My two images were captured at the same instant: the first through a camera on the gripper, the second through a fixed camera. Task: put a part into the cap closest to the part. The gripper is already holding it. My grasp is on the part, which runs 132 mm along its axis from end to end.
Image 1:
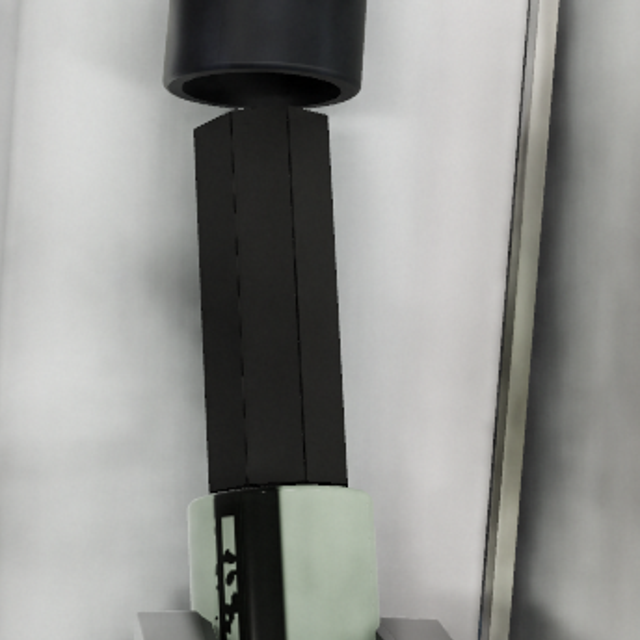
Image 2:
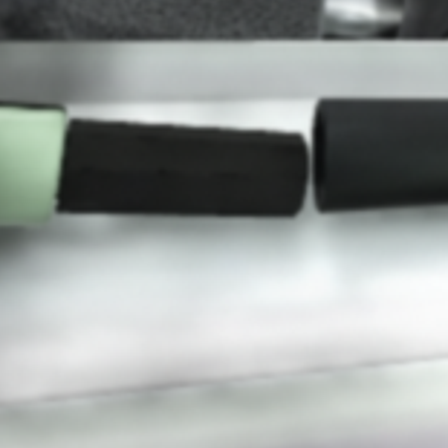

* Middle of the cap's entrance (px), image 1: (260, 90)
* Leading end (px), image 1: (261, 131)
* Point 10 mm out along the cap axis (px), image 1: (252, 194)
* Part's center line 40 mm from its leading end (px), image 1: (280, 534)
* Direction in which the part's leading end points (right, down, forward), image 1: [-0.02, -0.99, 0.13]
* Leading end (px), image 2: (297, 174)
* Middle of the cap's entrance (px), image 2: (317, 155)
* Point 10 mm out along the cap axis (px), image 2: (256, 157)
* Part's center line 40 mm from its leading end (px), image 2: (33, 163)
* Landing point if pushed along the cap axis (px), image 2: (316, 174)
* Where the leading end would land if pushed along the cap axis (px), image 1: (263, 98)
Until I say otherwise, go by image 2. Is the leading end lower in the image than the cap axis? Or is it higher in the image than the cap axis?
Lower
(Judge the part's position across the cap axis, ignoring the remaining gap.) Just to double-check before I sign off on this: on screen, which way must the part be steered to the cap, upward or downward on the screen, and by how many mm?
Upward, 3.1 mm
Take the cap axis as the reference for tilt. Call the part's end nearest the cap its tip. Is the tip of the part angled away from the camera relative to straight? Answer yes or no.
yes
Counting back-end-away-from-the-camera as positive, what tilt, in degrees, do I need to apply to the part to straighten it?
10 degrees
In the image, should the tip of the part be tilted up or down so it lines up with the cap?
up
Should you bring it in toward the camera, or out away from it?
In toward the camera
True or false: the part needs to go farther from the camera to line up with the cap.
False
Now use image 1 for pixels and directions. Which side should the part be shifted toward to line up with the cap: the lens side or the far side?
the lens side
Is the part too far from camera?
Yes
